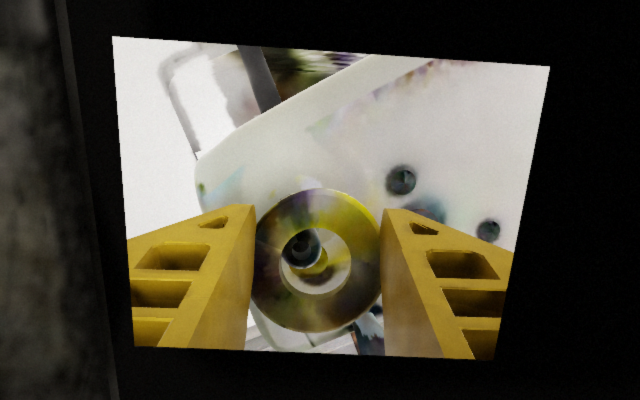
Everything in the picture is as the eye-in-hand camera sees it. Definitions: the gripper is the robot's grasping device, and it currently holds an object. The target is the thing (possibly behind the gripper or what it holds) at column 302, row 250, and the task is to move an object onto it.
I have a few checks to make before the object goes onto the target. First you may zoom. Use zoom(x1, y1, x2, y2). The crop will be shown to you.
zoom(210, 160, 430, 380)
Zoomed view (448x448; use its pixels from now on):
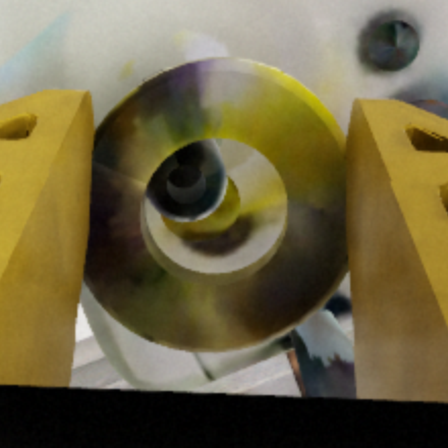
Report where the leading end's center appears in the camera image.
[213, 201]
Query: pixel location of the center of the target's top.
[187, 184]
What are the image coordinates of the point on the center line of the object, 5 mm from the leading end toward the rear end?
[212, 211]
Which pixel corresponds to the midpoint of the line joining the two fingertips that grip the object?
[220, 127]
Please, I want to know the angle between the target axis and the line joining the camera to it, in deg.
21
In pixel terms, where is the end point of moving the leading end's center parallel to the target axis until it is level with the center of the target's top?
[207, 180]
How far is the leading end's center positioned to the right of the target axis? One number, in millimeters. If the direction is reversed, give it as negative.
3
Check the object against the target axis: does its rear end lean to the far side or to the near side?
near side
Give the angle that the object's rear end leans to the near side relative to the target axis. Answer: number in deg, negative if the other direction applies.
9
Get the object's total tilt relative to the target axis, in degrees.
11
